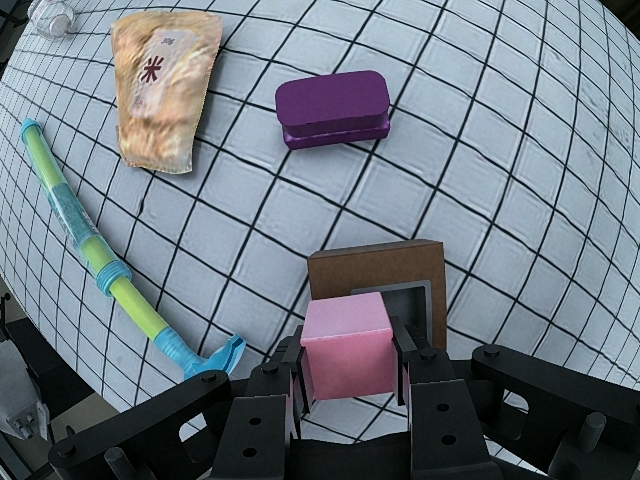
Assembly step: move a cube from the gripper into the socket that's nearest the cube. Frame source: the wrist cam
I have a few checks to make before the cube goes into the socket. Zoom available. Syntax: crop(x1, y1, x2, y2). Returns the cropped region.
crop(190, 140, 480, 430)
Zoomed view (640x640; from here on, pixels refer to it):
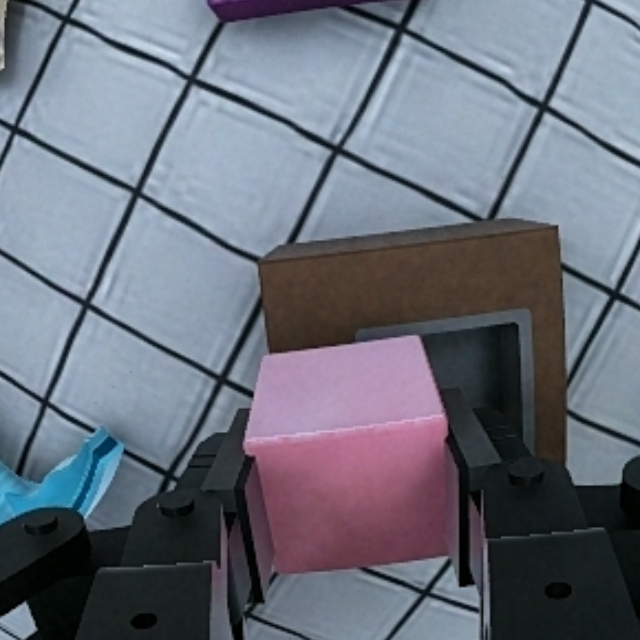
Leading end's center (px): [350, 409]
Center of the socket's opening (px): [450, 401]
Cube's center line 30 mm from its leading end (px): [355, 497]
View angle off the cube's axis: 32°
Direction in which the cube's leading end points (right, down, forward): [0.06, -0.24, 0.97]
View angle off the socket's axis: 22°
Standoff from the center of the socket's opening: 6.1 mm
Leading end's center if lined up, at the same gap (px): [454, 410]
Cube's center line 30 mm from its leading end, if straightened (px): [349, 470]
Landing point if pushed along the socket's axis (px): [350, 399]
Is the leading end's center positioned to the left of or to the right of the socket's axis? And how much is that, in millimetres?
Left, 21.8 mm
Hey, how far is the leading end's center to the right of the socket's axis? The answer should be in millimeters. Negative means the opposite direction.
-21.8
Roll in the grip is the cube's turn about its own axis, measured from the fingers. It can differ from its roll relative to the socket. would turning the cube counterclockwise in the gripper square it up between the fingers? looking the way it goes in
no
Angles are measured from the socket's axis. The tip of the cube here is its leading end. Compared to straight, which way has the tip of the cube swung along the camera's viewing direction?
Toward the camera
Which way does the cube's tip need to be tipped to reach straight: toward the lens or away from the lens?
Away from the lens, by 11°.
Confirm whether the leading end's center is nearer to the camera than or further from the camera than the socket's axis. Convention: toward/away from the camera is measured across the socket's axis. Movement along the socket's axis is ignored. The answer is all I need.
Nearer
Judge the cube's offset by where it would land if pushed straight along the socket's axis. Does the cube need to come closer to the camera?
No.
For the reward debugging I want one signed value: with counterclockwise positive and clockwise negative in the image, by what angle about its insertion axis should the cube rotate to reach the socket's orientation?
-2°
